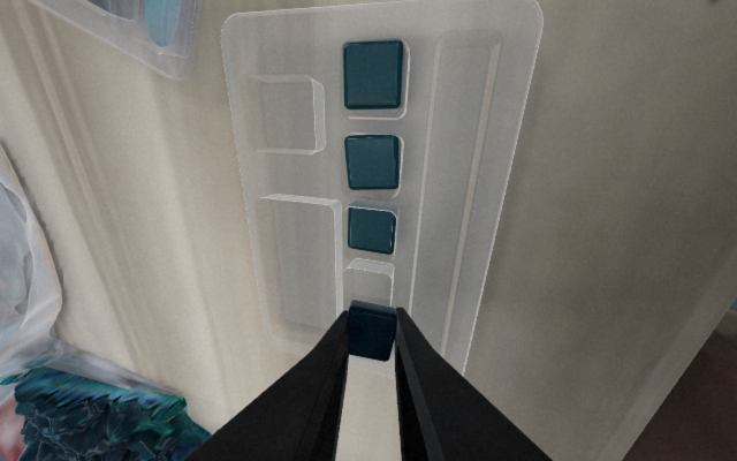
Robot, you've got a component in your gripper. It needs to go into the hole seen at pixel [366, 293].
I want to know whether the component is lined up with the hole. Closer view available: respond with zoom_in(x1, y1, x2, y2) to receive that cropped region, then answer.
zoom_in(280, 250, 450, 420)
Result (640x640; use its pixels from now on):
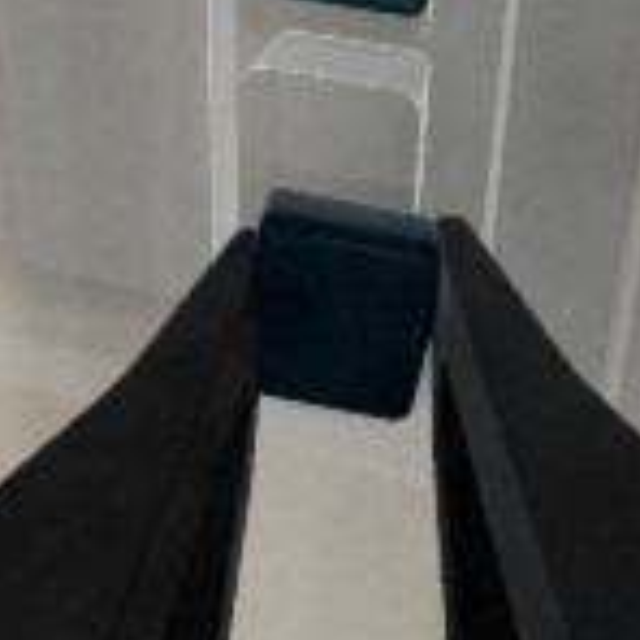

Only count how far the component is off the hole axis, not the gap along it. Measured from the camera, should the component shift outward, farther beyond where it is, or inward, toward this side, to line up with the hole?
Inward

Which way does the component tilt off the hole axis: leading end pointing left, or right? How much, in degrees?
left, 8.6°

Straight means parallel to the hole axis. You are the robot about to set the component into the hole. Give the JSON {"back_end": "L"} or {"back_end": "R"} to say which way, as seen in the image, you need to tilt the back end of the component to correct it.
{"back_end": "L"}

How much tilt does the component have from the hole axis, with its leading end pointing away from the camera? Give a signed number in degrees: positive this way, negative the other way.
17.3

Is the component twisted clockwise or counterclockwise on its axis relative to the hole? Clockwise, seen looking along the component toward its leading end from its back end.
clockwise

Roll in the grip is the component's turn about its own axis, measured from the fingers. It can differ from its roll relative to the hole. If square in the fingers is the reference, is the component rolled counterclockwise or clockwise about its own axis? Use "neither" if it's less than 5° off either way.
clockwise

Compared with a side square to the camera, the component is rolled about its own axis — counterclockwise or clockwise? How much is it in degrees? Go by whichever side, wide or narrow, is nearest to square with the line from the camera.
clockwise, 11.2°

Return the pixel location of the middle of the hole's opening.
[324, 165]

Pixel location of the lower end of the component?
[337, 278]

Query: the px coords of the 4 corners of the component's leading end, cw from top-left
[267, 177], [443, 213], [404, 377], [233, 342]

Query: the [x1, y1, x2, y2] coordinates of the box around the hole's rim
[235, 64, 424, 263]

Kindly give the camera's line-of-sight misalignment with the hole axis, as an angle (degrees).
37.8°

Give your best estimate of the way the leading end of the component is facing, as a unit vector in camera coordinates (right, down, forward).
[0.01, -0.14, 0.99]

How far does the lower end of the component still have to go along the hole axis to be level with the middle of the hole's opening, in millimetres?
7.4 mm

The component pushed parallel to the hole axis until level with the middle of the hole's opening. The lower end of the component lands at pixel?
[352, 237]

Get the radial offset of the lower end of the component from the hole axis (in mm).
10.2 mm
